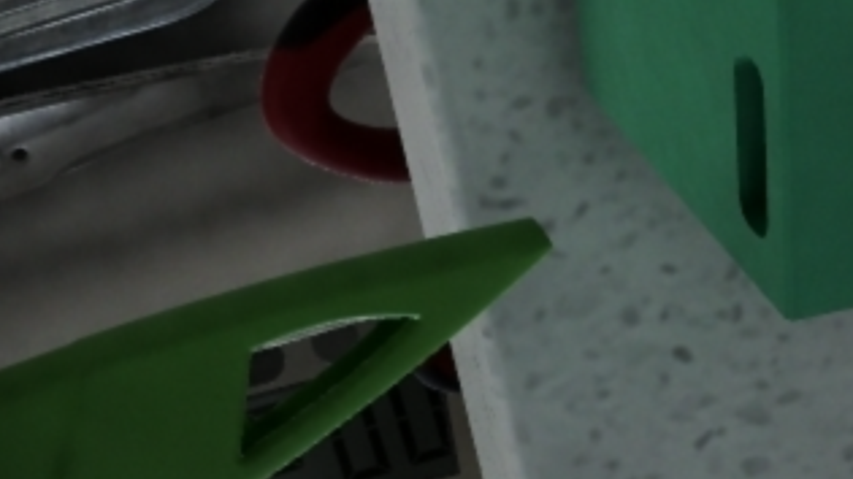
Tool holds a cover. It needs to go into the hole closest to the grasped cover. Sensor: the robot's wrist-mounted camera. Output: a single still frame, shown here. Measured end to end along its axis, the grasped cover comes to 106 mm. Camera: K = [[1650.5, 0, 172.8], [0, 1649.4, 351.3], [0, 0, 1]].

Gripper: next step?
Swing the cover's rear end 14° up in the image and 3° closer to the camera, pivoting on its leading end. Move the cover 3.2 mm up in the image and 2.1 mm farther from the camera. Then guide it straight in.
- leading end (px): (543, 232)
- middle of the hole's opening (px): (751, 146)
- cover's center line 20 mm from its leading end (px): (319, 341)
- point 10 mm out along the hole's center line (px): (630, 173)
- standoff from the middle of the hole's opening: 18.3 mm
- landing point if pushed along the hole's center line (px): (767, 183)
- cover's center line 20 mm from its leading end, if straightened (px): (300, 286)
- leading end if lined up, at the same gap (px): (530, 195)
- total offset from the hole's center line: 3.8 mm
